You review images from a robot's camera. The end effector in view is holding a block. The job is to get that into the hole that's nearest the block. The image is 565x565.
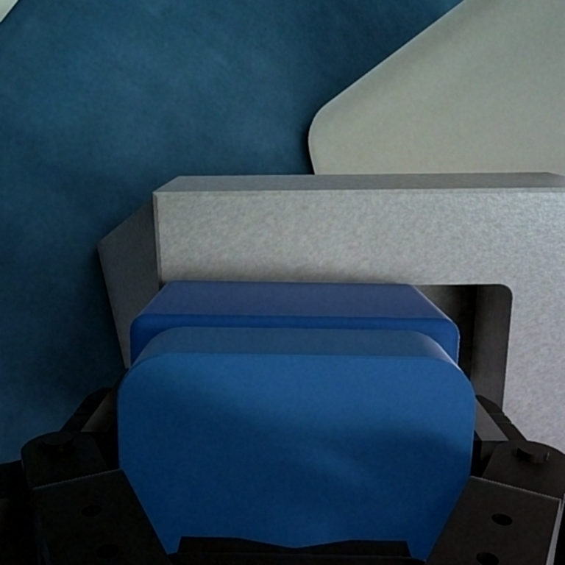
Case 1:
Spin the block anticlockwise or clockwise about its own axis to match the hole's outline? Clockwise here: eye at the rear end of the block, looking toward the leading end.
Anticlockwise
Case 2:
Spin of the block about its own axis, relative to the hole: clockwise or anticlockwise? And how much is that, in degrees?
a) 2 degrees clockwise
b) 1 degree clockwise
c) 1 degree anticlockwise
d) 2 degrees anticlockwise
a
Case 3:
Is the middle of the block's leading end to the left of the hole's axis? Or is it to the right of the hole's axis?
Left
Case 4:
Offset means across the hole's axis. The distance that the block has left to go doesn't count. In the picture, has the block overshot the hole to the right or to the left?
It has overshot to the left.
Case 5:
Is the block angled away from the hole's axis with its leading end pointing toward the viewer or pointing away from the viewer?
Away
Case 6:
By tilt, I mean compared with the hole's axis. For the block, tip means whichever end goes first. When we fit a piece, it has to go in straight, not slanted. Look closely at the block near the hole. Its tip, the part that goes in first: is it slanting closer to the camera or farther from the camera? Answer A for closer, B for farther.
B
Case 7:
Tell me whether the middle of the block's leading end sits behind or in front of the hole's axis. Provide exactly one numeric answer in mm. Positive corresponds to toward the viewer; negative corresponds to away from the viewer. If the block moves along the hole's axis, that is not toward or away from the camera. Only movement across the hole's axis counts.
+7.2
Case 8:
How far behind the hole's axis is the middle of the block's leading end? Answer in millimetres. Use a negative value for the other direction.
-7.2
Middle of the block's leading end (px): x=288, y=403
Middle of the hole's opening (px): x=376, y=407
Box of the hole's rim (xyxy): [246, 283, 513, 518]
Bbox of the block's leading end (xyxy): [162, 279, 420, 517]
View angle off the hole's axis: 28 degrees
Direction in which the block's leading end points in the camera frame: [-0.01, -0.19, 0.98]
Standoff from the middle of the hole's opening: 3.5 mm
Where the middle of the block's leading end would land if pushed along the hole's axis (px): x=288, y=397
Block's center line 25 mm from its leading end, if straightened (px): x=290, y=453
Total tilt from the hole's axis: 4 degrees
